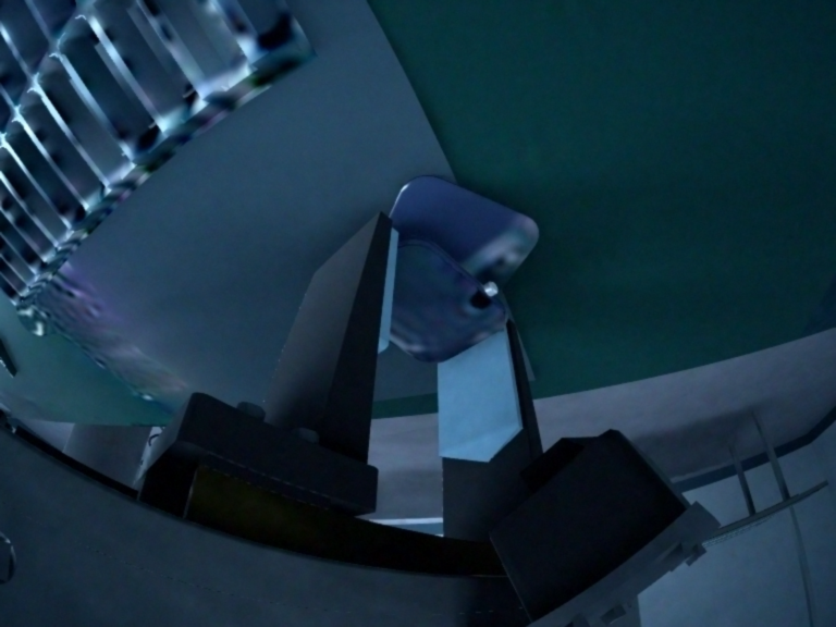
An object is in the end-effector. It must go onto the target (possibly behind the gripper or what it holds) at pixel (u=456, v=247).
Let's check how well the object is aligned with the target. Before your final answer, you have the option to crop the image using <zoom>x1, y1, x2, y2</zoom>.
<zoom>220, 40, 630, 450</zoom>
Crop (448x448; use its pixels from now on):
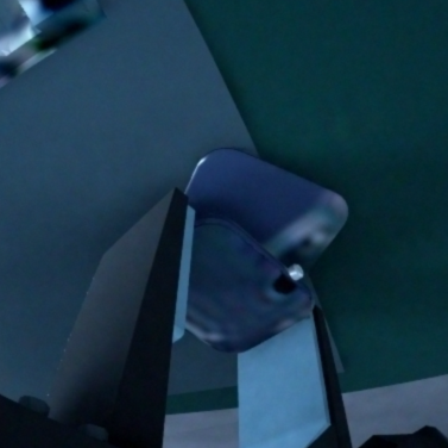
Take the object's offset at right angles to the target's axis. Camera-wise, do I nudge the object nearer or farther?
nearer
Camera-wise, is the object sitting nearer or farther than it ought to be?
farther
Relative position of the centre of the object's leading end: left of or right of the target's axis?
Left
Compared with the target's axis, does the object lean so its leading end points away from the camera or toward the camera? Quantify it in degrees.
Toward, 0.1 deg
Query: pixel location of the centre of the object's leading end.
[227, 282]
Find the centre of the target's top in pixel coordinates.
[258, 226]
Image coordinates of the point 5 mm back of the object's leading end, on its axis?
[227, 295]
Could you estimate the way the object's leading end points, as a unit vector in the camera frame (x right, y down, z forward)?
[0.02, -0.72, 0.69]
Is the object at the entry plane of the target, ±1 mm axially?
No
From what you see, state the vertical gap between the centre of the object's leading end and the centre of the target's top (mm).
15 mm
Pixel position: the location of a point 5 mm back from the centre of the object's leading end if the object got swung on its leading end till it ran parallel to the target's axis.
[227, 295]
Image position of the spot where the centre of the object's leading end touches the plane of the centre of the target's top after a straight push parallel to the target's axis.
[226, 247]
